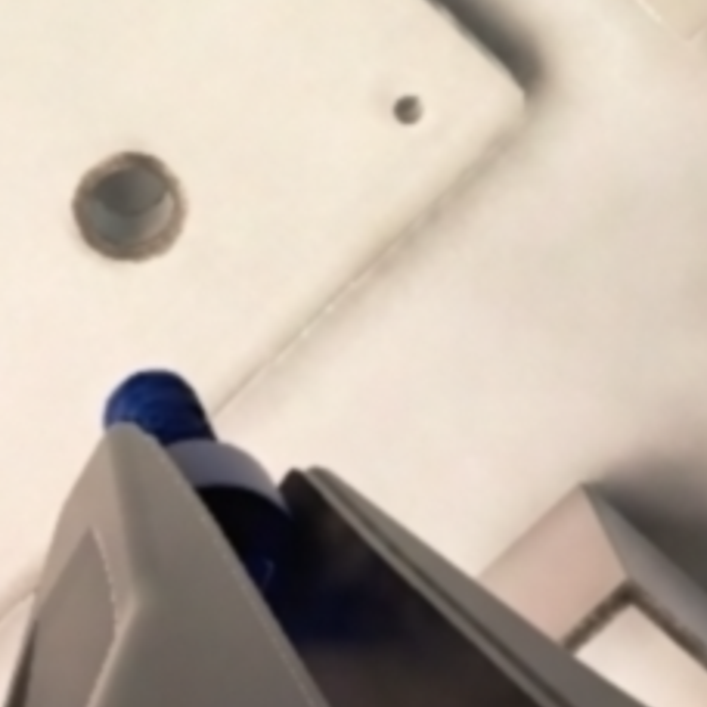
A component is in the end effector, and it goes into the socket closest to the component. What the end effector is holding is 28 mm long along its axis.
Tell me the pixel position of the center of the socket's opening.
[130, 207]
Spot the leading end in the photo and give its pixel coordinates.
[150, 414]
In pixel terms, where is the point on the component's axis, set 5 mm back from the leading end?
[160, 438]
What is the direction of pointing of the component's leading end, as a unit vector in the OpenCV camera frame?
[-0.17, -0.12, 0.98]
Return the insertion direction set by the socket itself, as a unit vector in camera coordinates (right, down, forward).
[-0.07, -0.25, 0.97]
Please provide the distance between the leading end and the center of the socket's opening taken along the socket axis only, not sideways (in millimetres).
53 mm
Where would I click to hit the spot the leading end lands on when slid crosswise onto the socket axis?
[152, 465]
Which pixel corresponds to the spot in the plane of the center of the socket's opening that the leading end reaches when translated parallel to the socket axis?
[129, 168]
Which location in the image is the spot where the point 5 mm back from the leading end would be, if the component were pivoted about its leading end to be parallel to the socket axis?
[153, 446]
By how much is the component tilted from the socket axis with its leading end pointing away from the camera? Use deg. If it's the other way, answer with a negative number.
7
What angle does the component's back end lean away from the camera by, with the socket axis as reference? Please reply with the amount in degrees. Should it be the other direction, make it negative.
-7
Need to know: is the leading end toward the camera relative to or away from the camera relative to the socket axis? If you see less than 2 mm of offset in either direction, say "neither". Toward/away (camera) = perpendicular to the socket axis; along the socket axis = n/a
Toward
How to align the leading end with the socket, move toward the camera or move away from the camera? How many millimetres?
Away, 5 mm
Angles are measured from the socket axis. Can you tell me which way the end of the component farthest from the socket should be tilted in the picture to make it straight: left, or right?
Left
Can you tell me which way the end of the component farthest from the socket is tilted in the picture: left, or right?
Right
